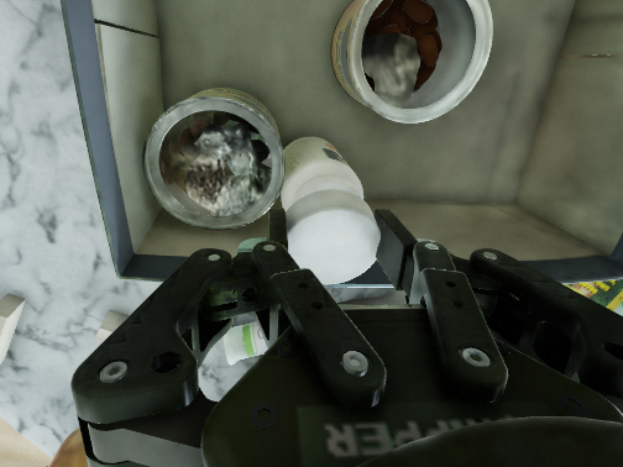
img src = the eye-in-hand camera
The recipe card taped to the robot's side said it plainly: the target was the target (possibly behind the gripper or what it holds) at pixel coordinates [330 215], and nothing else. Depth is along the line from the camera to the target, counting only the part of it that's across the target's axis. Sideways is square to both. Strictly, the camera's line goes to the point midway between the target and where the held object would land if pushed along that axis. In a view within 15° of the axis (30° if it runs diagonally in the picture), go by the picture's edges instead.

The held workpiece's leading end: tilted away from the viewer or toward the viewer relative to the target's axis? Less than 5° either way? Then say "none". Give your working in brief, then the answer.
If it were straight, the held workpiece would be seen about 30° from end-on
It's seen about 40° from end-on
Its back end leans 40 - 30 = 10° away from the viewer, so its leading end points toward the viewer
So: toward
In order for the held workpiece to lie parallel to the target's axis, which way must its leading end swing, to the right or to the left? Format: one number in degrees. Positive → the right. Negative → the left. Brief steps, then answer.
Leading end at x=326, y=228
10 mm back along its center line: x=329, y=242
If it were straight, that would be at x=330, y=238
The difference has a component of 2.2 px to the left
At about 2.12 px/mm, that's 2.2 / 2.12 = 1.0 mm
Its back end leans asin(1.0 / 10) = 6° that way, so its leading end points to the right
So: -6
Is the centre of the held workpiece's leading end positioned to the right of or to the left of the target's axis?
left
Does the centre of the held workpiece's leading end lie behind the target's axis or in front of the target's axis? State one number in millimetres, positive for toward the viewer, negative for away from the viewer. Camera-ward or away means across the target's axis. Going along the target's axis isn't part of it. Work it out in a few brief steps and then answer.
Leading end at x=326, y=228, target at x=330, y=215
Gap along the axis ≈ 24.5 mm
Pushed straight on, it lands at x=318, y=208
Its miss has a component of 10.8 px toward the viewer
Scale that way ≈ 1.58 px/mm
Offset = 10.8 / 1.58 = 6.8 mm
So: +6.8
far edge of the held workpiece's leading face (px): x=341, y=260
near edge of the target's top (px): x=317, y=184
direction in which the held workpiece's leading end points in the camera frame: [-0.06, -0.54, 0.84]
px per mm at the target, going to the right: 1.8
